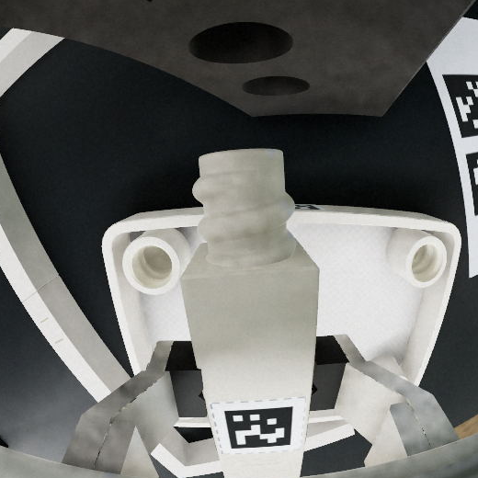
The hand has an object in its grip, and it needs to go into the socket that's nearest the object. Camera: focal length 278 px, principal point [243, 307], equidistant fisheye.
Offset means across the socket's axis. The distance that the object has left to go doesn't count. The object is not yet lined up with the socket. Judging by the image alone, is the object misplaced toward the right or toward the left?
Toward the left

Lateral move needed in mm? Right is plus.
1.7 mm
